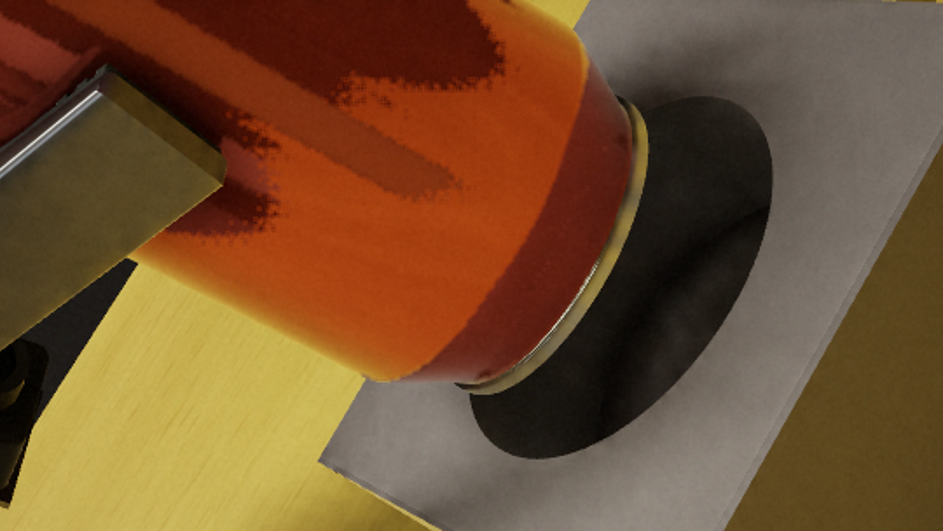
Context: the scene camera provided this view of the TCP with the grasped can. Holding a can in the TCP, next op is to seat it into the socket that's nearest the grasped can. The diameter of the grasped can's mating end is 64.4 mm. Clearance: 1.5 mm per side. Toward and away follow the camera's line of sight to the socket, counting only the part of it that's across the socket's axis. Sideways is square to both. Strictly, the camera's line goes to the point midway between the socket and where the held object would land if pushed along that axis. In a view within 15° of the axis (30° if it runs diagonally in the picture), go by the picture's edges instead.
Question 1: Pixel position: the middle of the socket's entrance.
(611, 273)

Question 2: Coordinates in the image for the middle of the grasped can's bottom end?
(546, 246)

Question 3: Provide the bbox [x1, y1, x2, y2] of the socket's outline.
[468, 96, 771, 458]

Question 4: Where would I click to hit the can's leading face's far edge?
(498, 209)

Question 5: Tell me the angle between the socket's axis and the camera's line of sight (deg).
58.4

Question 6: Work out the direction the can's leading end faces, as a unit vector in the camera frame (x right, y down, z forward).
[0.82, 0.44, 0.37]

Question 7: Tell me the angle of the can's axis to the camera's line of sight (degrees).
66.9

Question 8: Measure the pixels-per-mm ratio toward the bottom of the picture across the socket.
6.2

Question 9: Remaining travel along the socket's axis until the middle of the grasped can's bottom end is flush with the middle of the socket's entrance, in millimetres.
10.0 mm

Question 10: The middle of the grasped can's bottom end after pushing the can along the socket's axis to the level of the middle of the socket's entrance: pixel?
(589, 277)

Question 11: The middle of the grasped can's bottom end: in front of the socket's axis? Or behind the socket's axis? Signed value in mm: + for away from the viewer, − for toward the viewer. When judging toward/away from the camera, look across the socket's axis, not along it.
4.7

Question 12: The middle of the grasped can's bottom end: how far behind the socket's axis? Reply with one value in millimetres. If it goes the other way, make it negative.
4.7

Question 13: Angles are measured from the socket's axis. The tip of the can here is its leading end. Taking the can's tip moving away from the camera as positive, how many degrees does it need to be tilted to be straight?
6.4°

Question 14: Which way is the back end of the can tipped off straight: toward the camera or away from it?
The back end is tipped away from the camera.

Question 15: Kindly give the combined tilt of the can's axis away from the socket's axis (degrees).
8.7

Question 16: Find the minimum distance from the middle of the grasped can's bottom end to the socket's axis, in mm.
5.4
